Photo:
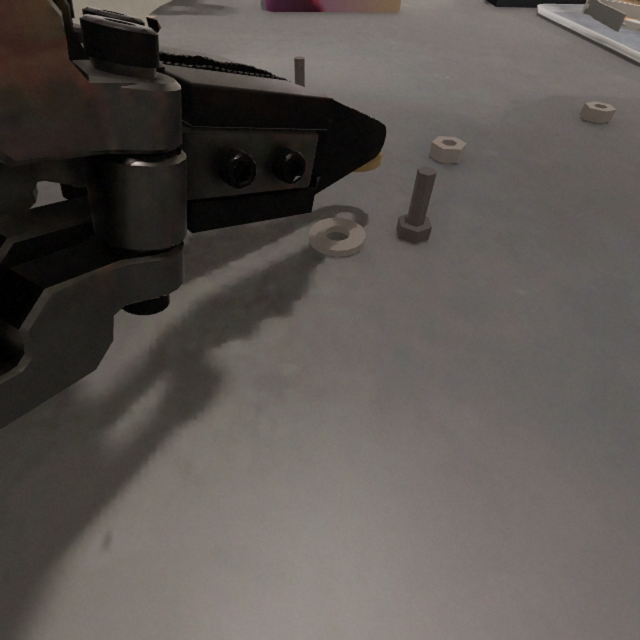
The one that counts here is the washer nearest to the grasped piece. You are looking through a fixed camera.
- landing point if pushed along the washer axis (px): [351, 212]
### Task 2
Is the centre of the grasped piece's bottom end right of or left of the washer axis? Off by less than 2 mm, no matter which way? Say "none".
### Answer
right
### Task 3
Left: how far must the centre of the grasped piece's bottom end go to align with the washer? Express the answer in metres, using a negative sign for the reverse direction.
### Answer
0.0035
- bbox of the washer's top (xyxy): [309, 217, 365, 250]
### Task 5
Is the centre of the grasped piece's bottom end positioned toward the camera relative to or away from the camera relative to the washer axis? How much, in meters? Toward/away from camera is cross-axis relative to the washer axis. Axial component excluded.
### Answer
0.0113 m away
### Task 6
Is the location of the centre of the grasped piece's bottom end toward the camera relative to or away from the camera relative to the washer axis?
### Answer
away
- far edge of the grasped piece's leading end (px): [356, 148]
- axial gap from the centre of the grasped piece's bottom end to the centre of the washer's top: 0.0159 m
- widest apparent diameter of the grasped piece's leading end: 51 px
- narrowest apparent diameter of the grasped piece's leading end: 23 px
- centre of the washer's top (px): [337, 233]
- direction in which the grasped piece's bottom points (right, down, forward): [0.00, 0.68, 0.74]
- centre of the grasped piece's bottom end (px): [355, 160]
